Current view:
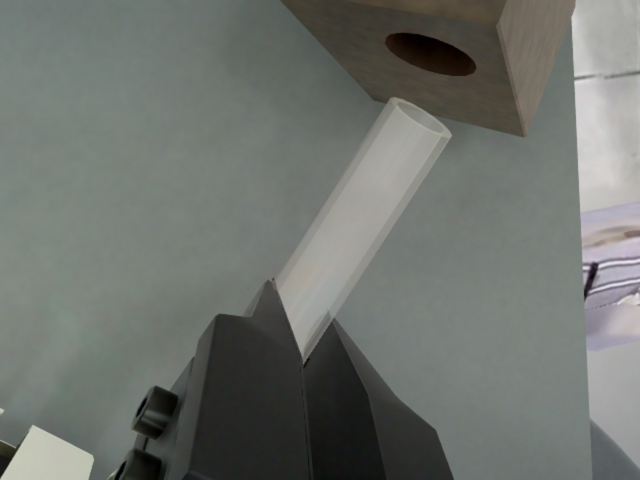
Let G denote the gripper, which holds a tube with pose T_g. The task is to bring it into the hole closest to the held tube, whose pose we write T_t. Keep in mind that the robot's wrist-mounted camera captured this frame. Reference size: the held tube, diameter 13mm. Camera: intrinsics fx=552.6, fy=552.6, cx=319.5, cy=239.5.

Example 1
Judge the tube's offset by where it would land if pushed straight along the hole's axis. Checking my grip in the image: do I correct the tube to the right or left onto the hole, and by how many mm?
Left, 2.2 mm

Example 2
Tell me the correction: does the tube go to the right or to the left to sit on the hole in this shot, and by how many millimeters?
To the left, 2.2 millimeters

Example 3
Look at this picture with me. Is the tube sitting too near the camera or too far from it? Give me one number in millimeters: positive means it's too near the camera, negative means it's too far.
-9.3 mm

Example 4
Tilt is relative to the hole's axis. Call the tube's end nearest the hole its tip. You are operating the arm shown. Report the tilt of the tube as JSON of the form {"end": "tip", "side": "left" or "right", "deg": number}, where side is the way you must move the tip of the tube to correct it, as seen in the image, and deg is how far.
{"end": "tip", "side": "left", "deg": 13}

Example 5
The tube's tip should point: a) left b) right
a
